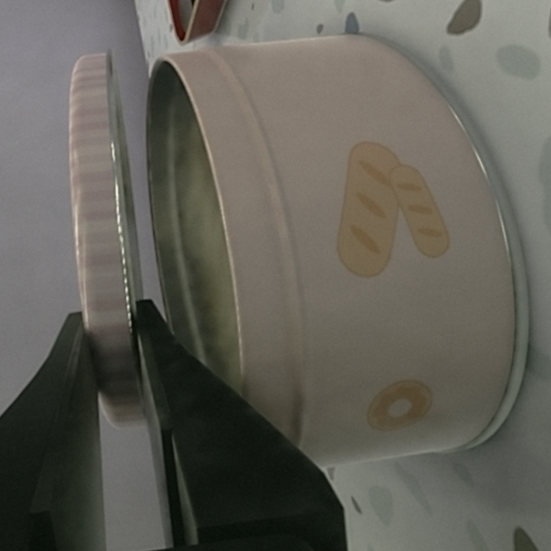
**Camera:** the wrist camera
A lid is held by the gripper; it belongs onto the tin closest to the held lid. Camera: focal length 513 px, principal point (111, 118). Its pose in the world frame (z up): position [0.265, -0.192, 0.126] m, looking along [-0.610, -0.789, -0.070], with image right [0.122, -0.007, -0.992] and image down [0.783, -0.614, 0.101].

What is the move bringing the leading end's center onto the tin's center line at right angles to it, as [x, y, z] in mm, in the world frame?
[17.2, 15.2, 0.0]
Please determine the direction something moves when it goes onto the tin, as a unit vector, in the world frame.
[0.00, 0.00, -1.00]
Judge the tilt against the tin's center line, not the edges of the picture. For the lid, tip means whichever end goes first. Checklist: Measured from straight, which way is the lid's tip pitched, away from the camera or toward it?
The tip is pitched 7° toward the camera.
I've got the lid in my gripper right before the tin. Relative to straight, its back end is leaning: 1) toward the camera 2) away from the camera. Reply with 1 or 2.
2
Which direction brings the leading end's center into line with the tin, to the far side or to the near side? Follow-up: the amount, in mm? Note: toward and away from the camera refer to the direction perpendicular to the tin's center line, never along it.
Near side, 20.9 mm
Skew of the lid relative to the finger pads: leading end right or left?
Right
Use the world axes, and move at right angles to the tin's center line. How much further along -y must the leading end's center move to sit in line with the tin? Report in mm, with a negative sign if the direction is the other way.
-15.2
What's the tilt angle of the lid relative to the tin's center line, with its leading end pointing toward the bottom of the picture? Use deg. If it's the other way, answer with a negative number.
1
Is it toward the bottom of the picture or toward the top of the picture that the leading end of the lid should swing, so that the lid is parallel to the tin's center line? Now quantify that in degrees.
Up, 1°
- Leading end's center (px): (133, 225)
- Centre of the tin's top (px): (177, 246)
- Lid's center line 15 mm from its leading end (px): (95, 229)
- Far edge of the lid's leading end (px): (137, 228)
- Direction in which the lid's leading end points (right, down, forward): [0.99, -0.11, -0.05]
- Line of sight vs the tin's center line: 80°
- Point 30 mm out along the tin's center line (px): (91, 256)
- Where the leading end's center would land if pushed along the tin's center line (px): (165, 221)
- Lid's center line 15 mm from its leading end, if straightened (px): (95, 229)
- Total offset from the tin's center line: 22.9 mm
